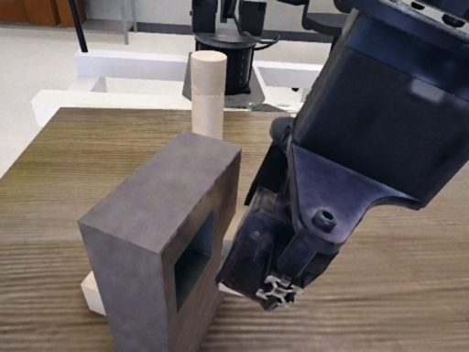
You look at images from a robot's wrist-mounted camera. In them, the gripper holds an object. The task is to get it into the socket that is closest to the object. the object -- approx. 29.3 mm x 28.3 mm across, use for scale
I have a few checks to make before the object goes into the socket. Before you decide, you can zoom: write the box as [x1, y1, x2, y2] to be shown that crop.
[60, 132, 280, 352]
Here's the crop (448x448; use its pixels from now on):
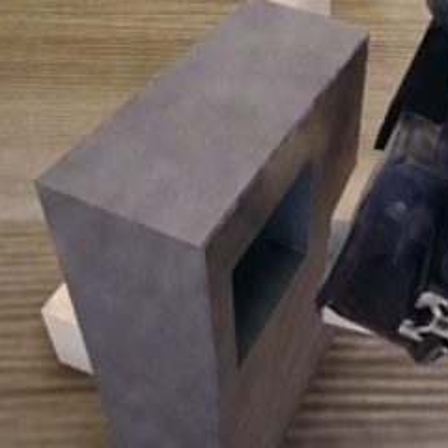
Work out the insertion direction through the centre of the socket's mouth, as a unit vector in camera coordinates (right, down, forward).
[-0.92, -0.28, 0.26]
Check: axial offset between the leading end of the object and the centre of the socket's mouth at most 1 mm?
no
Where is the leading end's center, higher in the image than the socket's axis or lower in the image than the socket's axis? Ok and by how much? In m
0.0112 m higher
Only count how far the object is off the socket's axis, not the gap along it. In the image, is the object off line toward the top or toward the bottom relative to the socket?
Toward the top
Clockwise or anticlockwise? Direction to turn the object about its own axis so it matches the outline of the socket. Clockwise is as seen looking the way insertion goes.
anticlockwise
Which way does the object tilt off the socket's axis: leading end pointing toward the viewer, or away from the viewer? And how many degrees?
2.9° toward
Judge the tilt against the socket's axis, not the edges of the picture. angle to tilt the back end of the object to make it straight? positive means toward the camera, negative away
+2.9°
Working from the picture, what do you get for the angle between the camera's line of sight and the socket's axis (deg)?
73.2
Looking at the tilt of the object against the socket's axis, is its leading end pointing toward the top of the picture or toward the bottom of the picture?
down
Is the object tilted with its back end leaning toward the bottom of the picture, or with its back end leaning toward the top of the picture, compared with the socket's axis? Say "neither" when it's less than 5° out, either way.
up
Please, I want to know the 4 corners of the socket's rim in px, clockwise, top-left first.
(311, 156), (307, 253), (237, 370), (231, 271)
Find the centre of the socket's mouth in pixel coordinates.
(275, 261)
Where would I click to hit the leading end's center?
(344, 229)
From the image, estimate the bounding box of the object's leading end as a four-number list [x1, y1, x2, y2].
[321, 144, 364, 323]
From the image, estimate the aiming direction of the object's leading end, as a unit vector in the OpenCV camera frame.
[-0.97, -0.18, 0.18]
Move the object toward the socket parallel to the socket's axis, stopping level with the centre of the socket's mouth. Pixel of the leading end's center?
(309, 216)
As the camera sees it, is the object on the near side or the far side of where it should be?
the far side
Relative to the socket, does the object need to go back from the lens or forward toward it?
Forward toward the lens, 12.6 mm.
